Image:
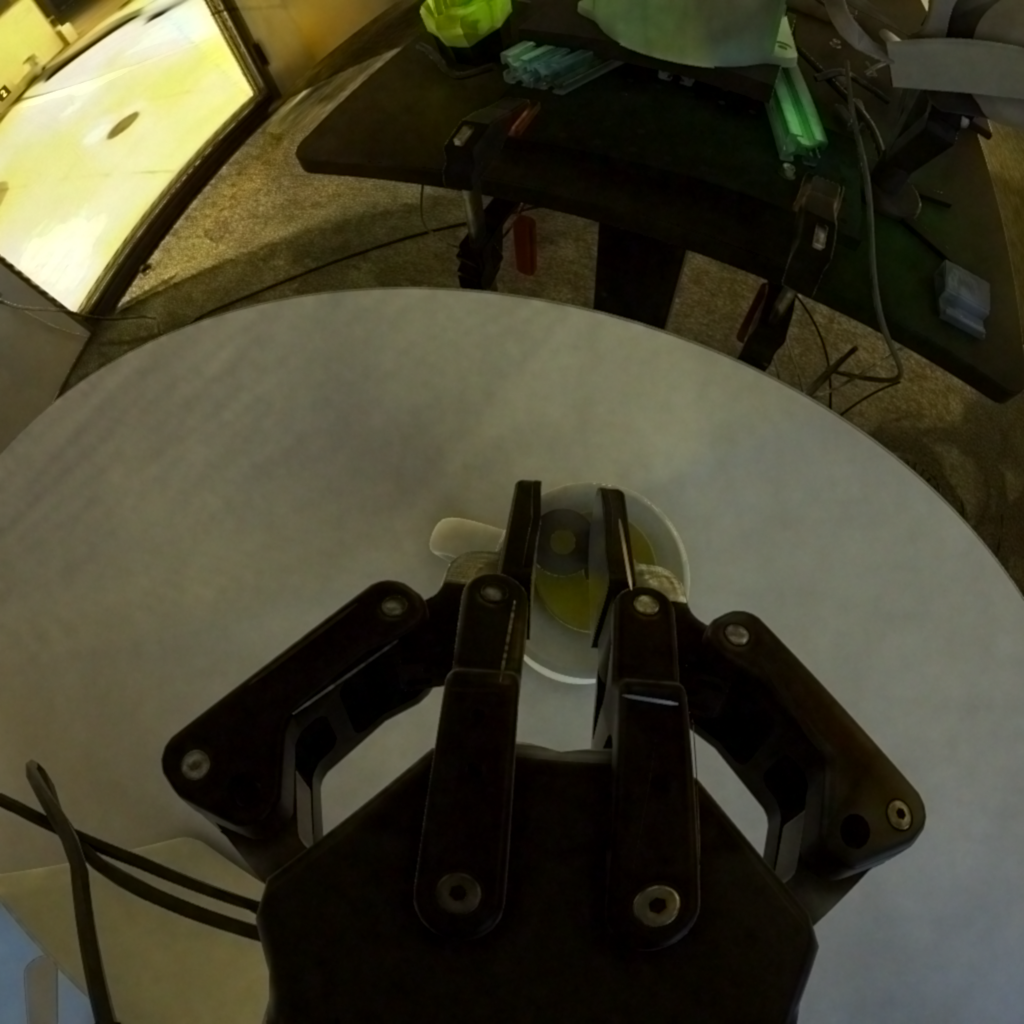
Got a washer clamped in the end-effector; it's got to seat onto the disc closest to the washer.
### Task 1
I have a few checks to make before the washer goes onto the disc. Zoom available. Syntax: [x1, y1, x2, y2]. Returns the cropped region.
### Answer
[340, 380, 670, 710]
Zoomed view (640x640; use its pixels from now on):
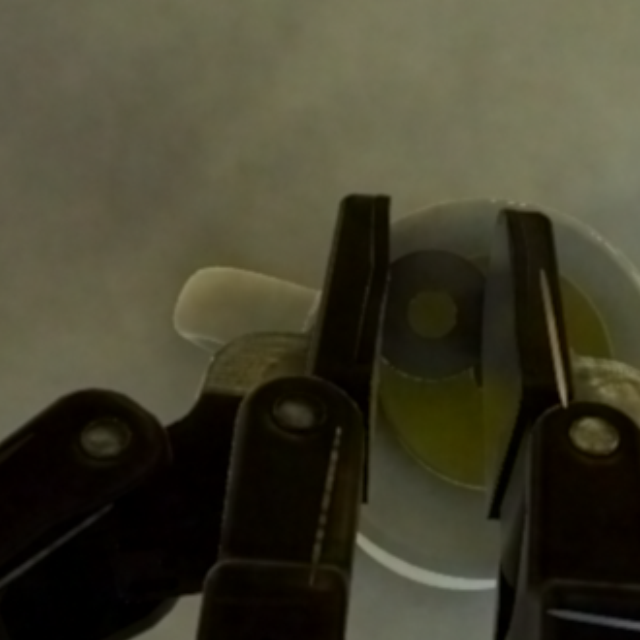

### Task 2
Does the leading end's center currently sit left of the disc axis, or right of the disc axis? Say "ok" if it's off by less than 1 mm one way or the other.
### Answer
left

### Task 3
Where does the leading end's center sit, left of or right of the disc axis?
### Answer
left

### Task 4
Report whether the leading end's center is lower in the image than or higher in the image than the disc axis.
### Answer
higher

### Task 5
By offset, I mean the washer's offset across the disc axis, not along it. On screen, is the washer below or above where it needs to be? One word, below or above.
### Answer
above
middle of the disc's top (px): [497, 368]
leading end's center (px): [431, 316]
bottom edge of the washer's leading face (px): [432, 381]
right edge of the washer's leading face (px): [496, 315]
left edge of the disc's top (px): [377, 371]
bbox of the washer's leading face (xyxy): [366, 252, 496, 381]
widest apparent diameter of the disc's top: 238 px
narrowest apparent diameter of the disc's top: 234 px
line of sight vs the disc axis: 8°
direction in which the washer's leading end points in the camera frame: [0.02, 0.21, 0.98]

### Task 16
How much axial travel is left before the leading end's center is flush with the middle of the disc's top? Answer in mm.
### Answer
Hard to tell from nearly end-on: about 1 to 18 mm. A look from the side would help.
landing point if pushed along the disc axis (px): [431, 326]
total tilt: 5°
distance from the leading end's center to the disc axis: 11.9 mm
